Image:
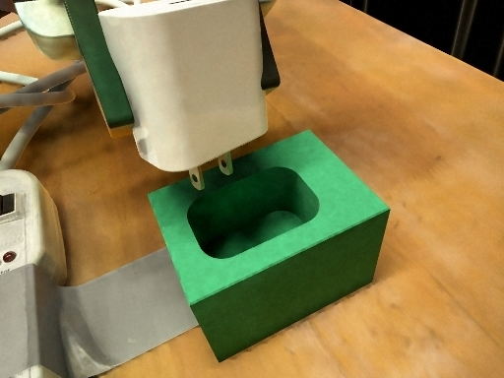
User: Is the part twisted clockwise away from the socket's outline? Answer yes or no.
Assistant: No
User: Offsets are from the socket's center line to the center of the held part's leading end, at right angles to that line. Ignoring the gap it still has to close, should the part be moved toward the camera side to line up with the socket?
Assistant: Yes
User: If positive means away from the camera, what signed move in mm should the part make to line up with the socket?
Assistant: -7.6 mm
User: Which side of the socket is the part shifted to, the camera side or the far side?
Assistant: The far side, 7.6 mm.
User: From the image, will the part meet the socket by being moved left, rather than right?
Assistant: No
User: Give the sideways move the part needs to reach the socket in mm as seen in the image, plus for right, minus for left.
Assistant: +11.8 mm
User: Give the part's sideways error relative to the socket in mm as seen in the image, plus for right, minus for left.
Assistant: -11.8 mm
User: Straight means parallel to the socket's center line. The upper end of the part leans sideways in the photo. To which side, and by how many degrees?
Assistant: Right, 3°
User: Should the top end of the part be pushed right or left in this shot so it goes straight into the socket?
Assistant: Left.
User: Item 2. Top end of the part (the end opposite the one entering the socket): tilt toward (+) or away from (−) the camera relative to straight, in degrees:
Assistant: -13°
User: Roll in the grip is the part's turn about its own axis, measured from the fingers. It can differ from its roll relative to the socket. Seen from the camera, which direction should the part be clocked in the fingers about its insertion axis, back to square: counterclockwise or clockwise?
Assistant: clockwise
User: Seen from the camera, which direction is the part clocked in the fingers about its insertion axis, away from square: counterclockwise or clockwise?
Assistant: counterclockwise
